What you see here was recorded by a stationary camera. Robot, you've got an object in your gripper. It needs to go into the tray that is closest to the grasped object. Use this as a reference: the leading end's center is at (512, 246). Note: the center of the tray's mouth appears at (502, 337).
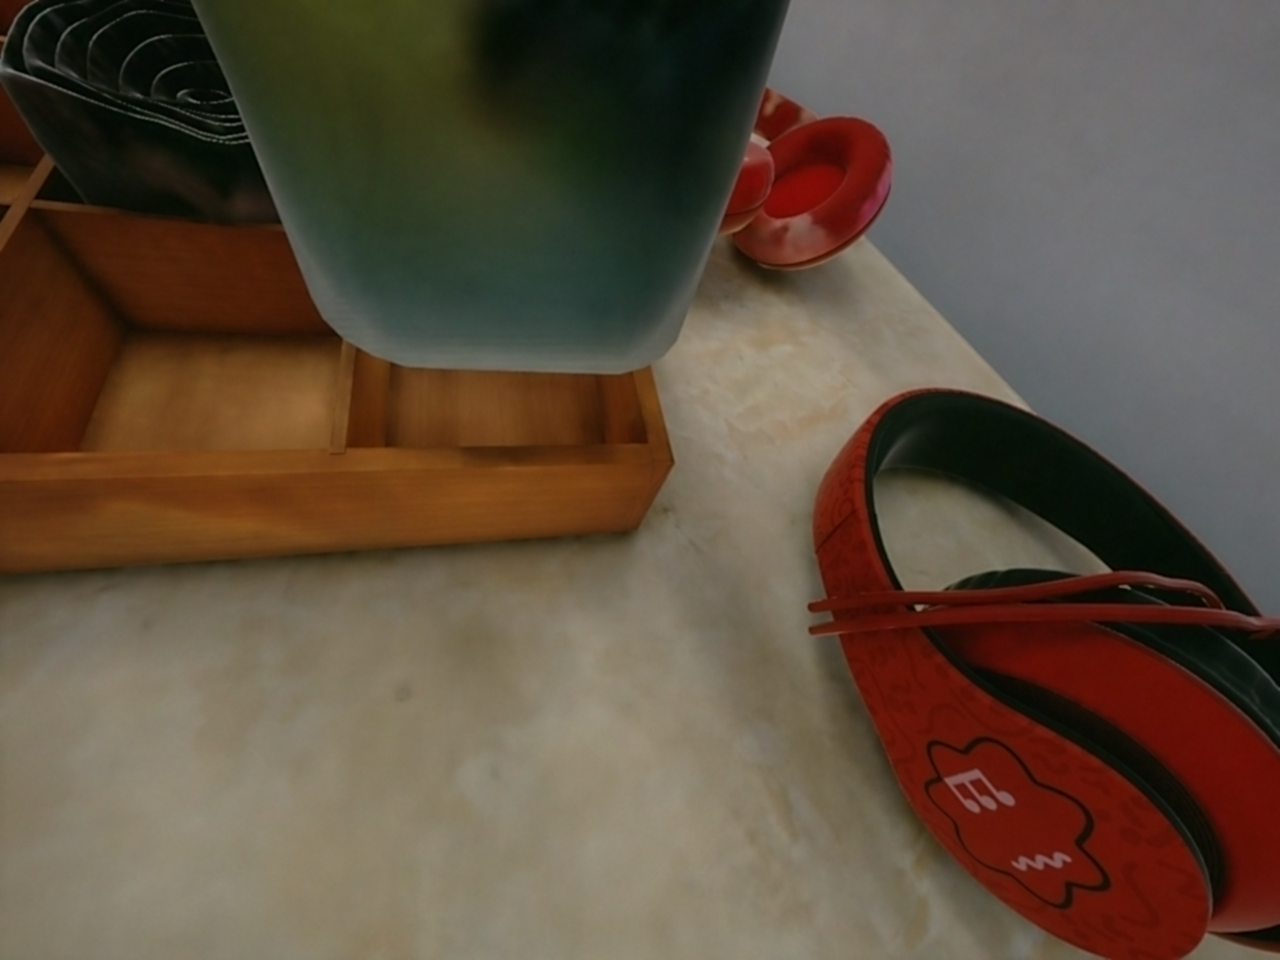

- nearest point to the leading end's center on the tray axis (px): (504, 215)

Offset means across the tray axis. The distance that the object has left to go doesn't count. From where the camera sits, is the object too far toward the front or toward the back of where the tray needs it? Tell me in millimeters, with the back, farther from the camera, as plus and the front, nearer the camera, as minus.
-11.2 mm
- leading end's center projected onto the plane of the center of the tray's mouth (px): (507, 364)
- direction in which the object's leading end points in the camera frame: [-0.25, 0.50, 0.83]
